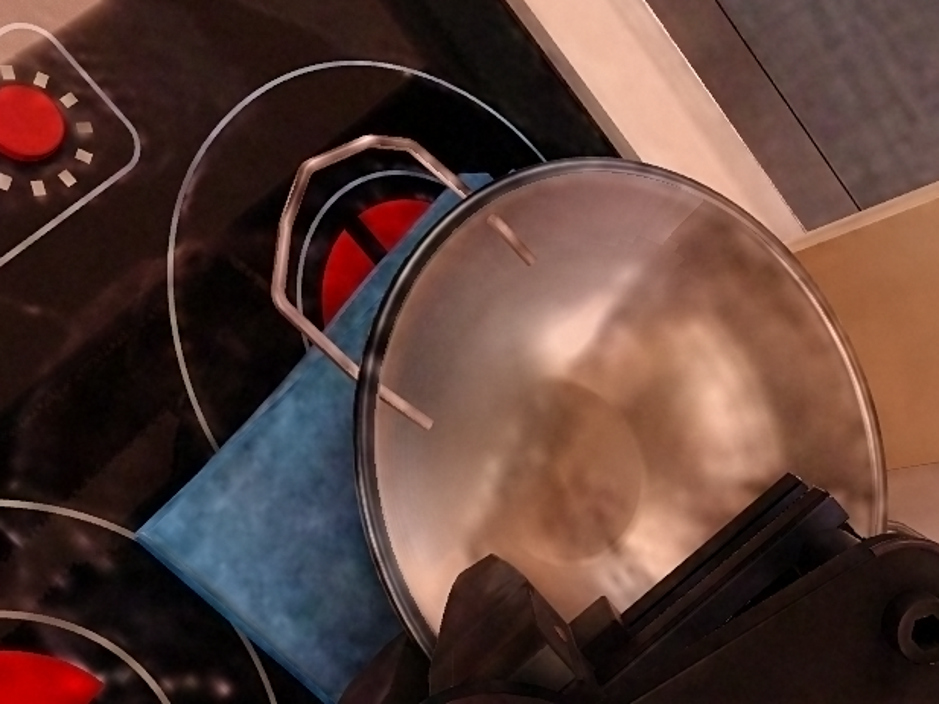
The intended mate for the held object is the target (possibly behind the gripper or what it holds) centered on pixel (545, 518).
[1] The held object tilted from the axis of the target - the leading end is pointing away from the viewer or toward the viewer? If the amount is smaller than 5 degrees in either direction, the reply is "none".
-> Away
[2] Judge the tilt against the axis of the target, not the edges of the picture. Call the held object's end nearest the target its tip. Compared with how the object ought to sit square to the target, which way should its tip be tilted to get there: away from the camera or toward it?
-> Toward it
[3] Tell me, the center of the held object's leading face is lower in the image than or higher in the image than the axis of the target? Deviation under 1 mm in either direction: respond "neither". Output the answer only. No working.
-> Higher
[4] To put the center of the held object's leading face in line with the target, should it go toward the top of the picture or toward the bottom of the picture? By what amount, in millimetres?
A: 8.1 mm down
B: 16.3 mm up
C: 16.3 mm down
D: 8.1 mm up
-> A
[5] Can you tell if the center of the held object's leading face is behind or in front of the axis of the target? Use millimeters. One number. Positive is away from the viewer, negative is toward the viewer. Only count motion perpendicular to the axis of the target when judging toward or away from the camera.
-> -1.6
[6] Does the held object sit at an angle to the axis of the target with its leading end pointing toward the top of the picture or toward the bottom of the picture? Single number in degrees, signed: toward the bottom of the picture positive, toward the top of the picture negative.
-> 0
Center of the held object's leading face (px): (564, 469)
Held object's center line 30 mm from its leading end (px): (658, 446)
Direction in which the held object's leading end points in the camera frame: [-0.41, 0.23, 0.88]
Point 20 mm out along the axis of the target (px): (620, 504)
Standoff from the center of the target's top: 9.7 mm
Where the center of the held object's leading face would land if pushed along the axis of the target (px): (530, 477)
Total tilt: 13 degrees
